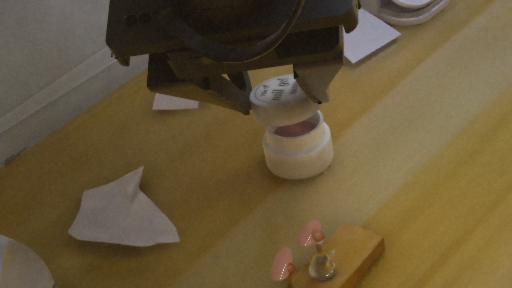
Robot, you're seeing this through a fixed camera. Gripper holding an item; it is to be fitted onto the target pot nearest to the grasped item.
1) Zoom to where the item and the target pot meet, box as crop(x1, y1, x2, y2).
crop(230, 50, 360, 180)
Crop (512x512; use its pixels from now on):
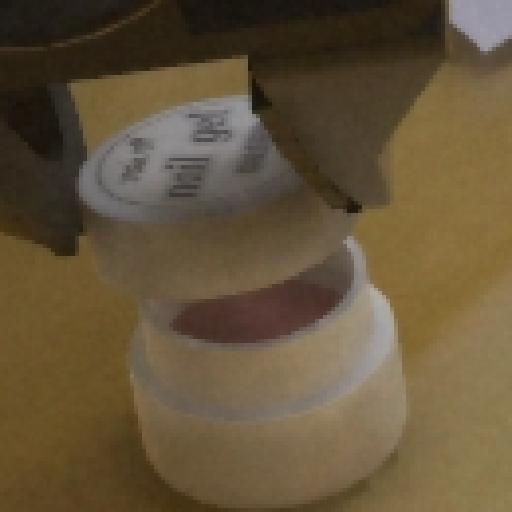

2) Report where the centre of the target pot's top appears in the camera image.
(251, 280)

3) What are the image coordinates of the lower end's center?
(226, 234)

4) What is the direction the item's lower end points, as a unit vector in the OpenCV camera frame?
[0.21, 0.86, 0.46]

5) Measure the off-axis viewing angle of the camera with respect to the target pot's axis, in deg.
54

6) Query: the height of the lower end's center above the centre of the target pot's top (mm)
8.3

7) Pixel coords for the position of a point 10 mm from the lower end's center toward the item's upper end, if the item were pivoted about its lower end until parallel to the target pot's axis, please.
(214, 168)

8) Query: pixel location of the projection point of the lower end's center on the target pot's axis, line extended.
(242, 226)

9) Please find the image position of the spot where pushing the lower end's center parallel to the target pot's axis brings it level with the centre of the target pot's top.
(235, 288)

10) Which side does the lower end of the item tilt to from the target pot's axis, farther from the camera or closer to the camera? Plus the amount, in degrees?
9° closer

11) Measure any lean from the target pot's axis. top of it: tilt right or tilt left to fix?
right

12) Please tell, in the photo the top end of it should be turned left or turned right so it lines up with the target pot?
right
